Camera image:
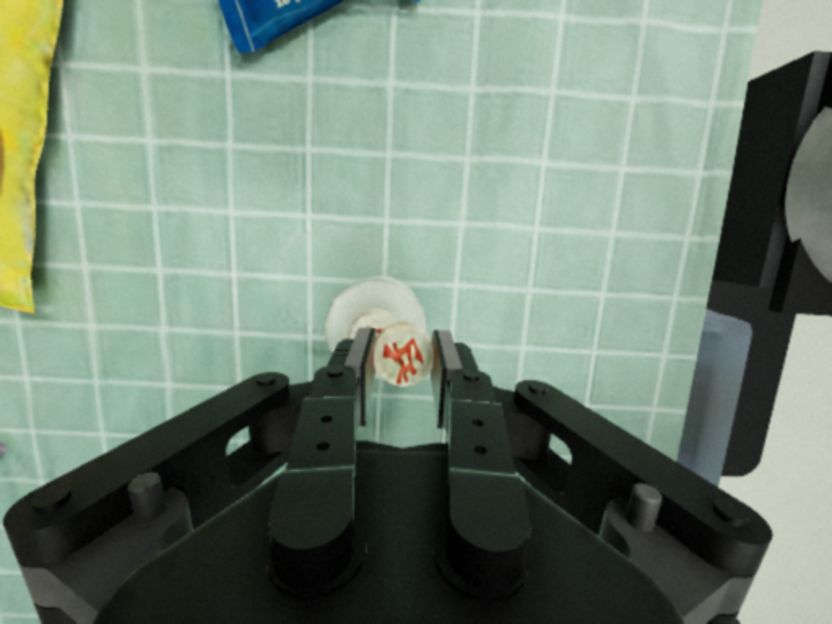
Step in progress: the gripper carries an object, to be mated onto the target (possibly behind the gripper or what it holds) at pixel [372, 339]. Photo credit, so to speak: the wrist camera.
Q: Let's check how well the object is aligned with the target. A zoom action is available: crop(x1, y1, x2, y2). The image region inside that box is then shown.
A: crop(320, 210, 510, 400)
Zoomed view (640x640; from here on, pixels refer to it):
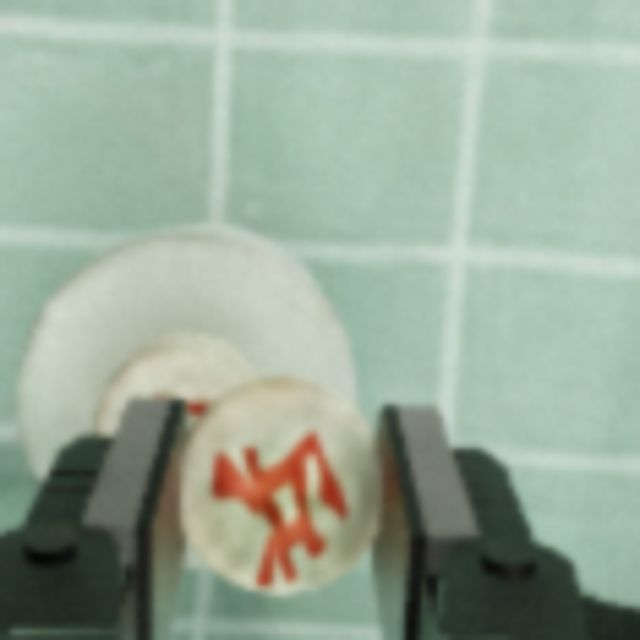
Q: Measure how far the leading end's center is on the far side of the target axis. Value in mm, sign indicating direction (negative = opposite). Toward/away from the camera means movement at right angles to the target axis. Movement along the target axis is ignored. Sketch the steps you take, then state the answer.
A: Leading end at [281, 472], target at [177, 437]
Gap along the axis ≈ 28.0 mm
Pushed straight on, it lands at [286, 416]
Its miss has a component of 46.3 px nearer to the camera
Scale that way ≈ 6.66 px/mm
Offset = 46.3 / 6.66 = 7.0 mm
=> -7.0
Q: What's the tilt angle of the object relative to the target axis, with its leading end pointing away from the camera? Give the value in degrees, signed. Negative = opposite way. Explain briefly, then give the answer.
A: If it were straight, the object would be seen about 17° from end-on
It's seen about 15° from end-on
Its back end leans 17 - 15 = 2° nearer to the camera, so its leading end points further from the camera
=> 2
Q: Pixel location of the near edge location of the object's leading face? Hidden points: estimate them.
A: [306, 376]
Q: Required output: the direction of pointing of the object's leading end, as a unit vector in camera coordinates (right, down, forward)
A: [-0.03, -0.16, 0.99]
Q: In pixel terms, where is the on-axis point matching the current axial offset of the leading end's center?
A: [153, 497]
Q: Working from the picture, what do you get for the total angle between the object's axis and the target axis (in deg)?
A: 2°
